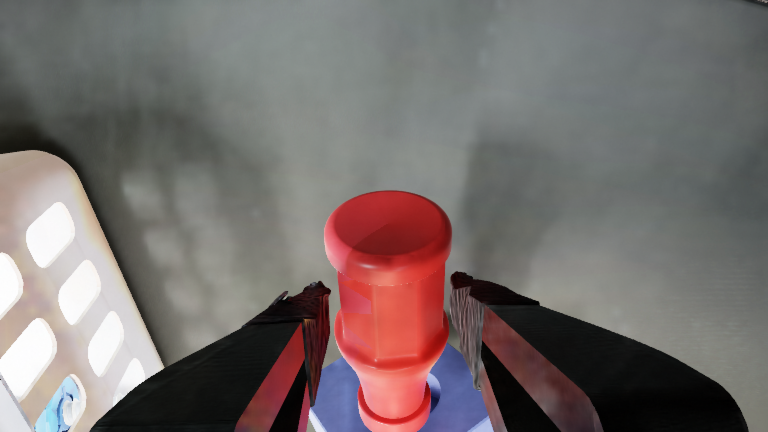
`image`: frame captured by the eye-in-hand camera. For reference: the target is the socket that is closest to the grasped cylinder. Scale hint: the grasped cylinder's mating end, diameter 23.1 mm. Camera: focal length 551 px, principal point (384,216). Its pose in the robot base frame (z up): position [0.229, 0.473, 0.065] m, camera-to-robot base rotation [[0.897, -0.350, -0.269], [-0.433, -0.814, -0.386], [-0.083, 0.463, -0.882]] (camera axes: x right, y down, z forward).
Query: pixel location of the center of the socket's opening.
(403,397)
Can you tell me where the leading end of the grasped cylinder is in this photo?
(394,408)
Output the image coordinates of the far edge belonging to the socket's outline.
(393,373)
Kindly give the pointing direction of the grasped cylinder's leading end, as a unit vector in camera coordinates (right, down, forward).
[0.03, 0.81, 0.59]
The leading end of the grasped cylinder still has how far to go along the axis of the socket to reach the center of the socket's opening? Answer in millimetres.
14.1 mm
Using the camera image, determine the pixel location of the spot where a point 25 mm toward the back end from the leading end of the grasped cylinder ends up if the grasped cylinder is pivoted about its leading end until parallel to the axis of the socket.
(371,349)
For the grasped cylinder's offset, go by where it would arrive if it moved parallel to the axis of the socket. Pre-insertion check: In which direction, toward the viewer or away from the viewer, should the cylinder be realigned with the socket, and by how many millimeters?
Away from the viewer, 18.3 mm
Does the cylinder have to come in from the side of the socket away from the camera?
No
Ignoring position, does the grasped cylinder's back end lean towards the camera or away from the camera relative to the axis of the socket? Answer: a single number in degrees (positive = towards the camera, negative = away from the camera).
13
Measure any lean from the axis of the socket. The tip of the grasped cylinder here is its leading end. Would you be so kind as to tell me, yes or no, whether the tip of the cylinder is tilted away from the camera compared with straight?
Yes
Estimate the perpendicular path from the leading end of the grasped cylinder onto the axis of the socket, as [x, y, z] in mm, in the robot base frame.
[-2.1, 0.3, -18.7]
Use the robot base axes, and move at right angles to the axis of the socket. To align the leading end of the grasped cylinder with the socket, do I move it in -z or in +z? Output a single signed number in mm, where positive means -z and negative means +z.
18.7
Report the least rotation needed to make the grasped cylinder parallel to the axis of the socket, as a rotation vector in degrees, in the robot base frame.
[-8, 1, 15]
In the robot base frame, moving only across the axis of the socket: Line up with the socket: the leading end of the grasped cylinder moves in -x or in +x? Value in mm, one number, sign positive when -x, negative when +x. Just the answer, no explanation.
2.1
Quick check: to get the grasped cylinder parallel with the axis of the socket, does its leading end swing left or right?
right
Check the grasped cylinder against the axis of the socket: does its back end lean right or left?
right
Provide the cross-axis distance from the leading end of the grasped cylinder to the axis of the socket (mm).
18.8
